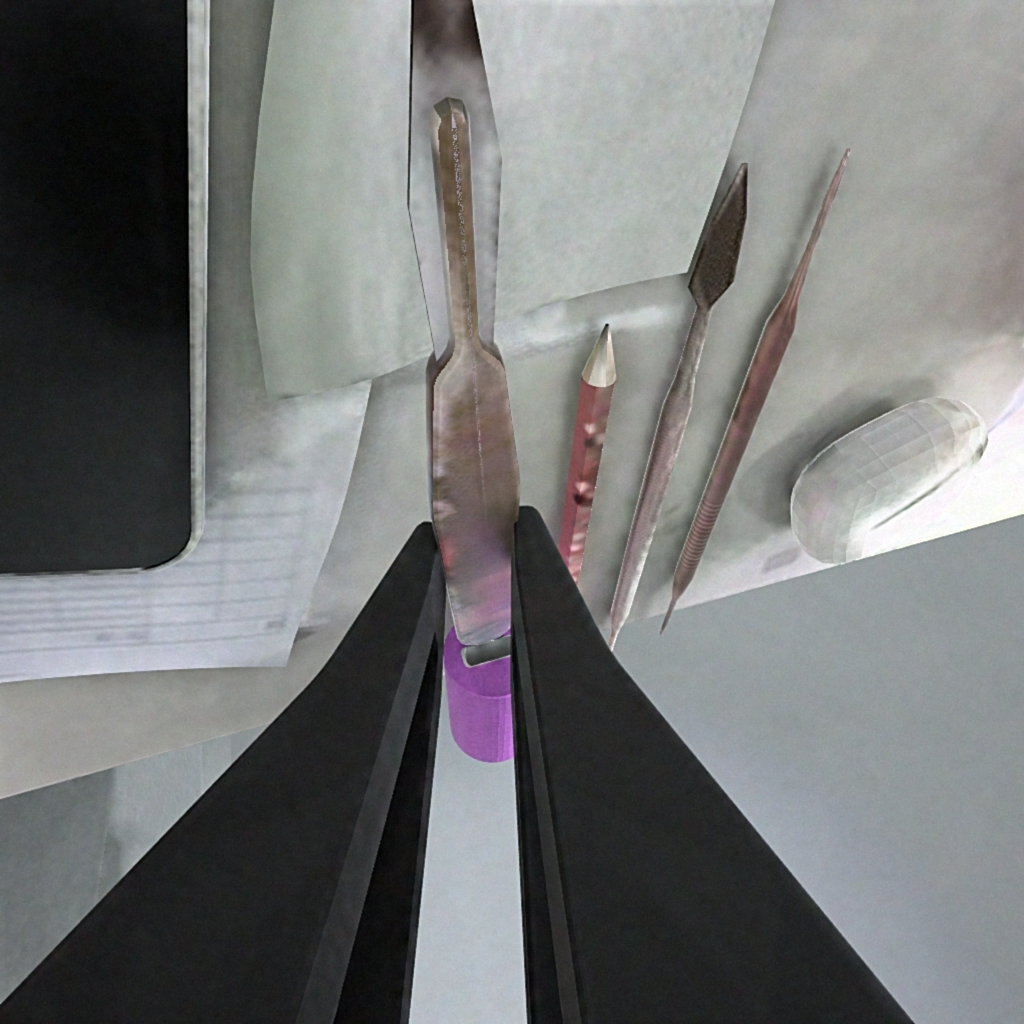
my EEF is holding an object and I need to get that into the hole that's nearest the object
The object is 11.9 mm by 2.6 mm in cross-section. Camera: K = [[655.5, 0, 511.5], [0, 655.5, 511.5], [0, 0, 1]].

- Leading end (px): [484, 637]
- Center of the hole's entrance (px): [493, 649]
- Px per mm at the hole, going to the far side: 3.6
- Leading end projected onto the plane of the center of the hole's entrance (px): [485, 665]
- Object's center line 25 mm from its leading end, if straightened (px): [484, 573]
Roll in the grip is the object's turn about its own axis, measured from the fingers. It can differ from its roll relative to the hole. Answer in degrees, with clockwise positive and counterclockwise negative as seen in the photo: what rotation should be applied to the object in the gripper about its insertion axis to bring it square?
+18°
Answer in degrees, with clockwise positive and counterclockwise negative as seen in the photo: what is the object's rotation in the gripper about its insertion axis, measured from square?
-18°
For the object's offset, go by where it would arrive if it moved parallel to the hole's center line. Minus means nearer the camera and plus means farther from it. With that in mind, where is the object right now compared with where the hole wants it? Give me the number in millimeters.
-4.1 mm
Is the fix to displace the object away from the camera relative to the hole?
Yes
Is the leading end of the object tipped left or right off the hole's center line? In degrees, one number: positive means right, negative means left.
0
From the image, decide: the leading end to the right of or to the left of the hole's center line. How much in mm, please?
2.1 mm left
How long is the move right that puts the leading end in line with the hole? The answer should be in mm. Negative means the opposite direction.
2.1
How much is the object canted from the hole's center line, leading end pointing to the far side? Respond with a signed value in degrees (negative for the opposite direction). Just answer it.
18
